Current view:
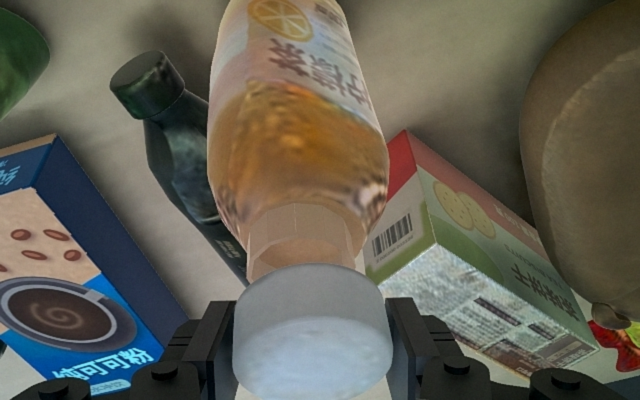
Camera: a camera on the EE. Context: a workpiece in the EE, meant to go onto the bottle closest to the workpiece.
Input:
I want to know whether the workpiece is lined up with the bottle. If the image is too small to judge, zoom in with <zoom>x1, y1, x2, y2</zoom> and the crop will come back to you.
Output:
<zoom>140, 90, 450, 400</zoom>
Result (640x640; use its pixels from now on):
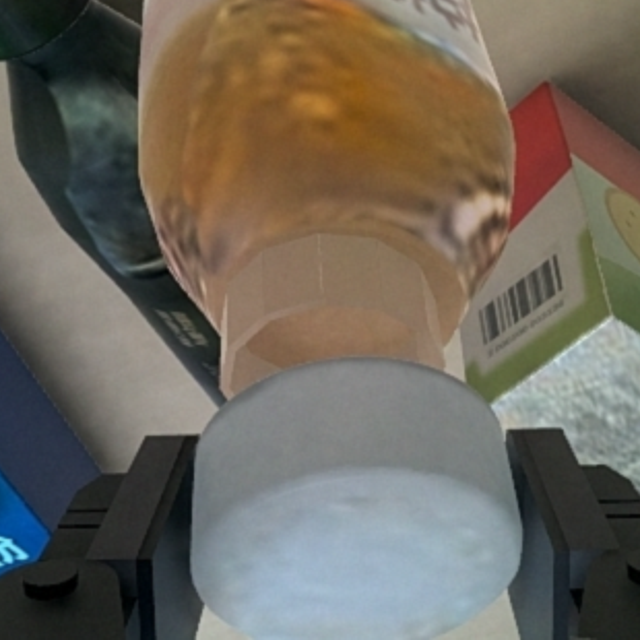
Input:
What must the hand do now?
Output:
Shift the workpiece 1.7 mm left and 12.6 mm away from the camera. Then push it straight on.
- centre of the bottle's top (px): [332, 377]
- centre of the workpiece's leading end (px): [349, 456]
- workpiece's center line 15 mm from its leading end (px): [358, 560]
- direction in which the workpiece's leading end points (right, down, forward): [-0.08, -0.67, 0.74]
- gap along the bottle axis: 24.3 mm
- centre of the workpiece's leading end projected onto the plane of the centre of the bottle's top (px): [341, 318]
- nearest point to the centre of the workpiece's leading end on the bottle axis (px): [340, 516]
